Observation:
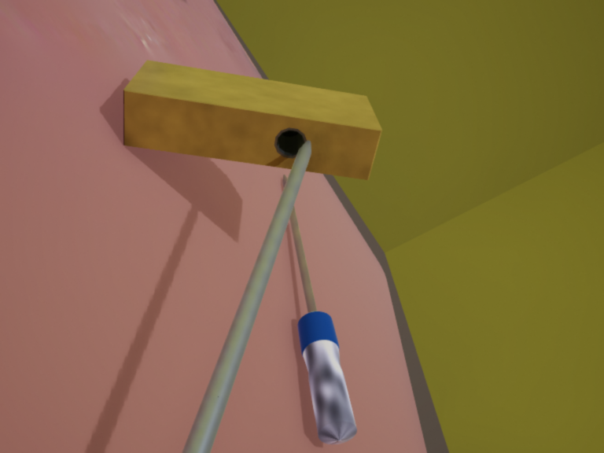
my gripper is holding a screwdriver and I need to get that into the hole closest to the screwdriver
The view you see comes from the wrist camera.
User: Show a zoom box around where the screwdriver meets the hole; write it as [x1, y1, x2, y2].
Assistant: [230, 70, 350, 190]
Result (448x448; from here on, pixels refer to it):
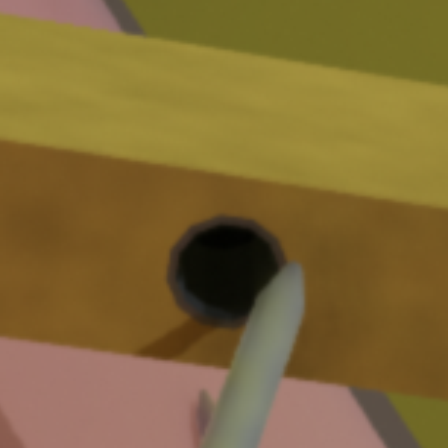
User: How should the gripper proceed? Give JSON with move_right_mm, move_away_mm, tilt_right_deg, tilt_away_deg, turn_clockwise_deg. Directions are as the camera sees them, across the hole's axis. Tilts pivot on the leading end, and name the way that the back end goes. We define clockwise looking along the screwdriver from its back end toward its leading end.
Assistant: {"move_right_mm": -5.8, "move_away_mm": 0.7, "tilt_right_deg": 12, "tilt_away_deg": -2, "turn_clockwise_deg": 0}
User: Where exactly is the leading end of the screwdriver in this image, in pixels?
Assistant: (293, 269)
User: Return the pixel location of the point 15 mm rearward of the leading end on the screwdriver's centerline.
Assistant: (264, 350)
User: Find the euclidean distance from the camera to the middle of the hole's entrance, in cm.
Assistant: 17.3 cm
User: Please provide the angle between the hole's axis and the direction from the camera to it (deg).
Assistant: 23
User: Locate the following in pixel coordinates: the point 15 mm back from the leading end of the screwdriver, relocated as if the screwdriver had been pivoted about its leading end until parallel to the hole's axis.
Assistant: (303, 343)
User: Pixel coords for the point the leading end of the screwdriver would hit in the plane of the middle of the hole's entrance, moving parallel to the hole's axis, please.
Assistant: (291, 259)
